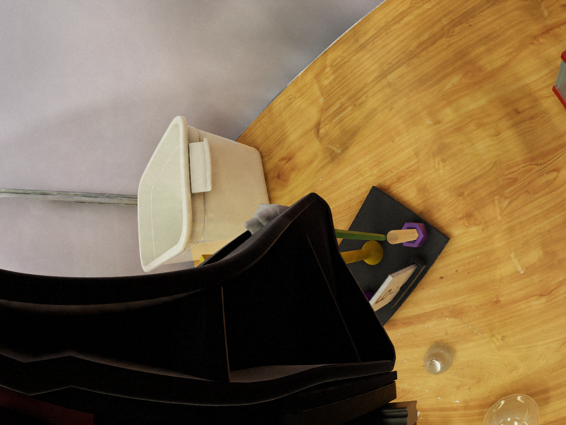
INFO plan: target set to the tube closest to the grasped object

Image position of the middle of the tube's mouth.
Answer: (392,237)

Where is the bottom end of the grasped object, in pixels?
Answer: (385,237)

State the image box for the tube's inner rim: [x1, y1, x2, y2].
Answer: [387, 231, 398, 243]

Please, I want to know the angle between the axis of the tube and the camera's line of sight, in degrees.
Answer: 22°

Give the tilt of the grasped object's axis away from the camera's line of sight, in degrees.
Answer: 20°

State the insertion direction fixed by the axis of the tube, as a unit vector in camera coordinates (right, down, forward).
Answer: [0.73, 0.04, 0.69]

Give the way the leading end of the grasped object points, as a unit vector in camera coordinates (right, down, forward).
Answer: [0.67, 0.11, 0.73]

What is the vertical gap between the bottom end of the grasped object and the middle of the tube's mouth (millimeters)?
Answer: 14.5 mm

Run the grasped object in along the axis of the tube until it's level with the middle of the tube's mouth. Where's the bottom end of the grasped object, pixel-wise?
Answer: (391,236)

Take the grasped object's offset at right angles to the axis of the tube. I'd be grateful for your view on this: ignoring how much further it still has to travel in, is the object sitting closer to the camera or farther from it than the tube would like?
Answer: farther

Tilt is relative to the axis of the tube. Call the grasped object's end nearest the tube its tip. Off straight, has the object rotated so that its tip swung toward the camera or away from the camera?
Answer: Away from the camera

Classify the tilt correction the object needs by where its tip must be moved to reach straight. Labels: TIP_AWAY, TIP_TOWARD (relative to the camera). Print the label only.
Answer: TIP_TOWARD

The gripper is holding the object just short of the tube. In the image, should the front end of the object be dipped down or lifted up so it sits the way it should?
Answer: up
